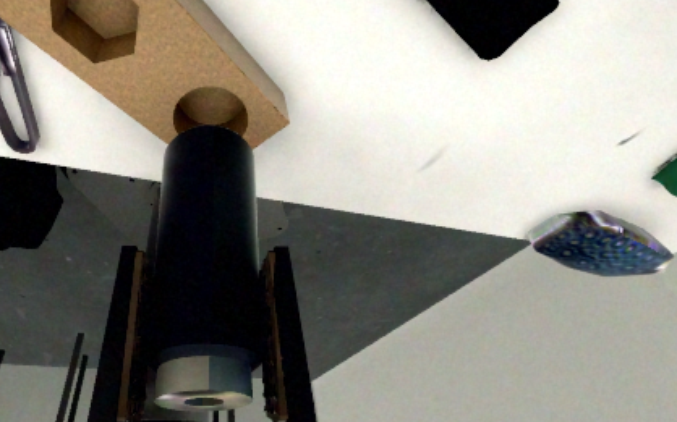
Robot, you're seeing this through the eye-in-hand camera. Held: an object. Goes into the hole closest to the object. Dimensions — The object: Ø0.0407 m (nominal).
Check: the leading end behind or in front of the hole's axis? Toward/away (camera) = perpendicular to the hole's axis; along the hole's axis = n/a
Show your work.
Leading end at (209, 159), hole at (210, 121)
Gap along the axis ≈ 49.0 mm
Pushed straight in, it lands at (210, 99)
Its miss has a component of 21.9 px toward the viewer
Scale that way ≈ 1.59 px/mm
Offset = 21.9 / 1.59 = 13.8 mm
Answer: In front

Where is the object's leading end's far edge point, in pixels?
(208, 189)

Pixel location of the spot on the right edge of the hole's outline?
(248, 122)

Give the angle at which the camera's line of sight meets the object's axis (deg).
41°

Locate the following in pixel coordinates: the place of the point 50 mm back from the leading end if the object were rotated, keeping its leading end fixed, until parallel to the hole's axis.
(207, 250)
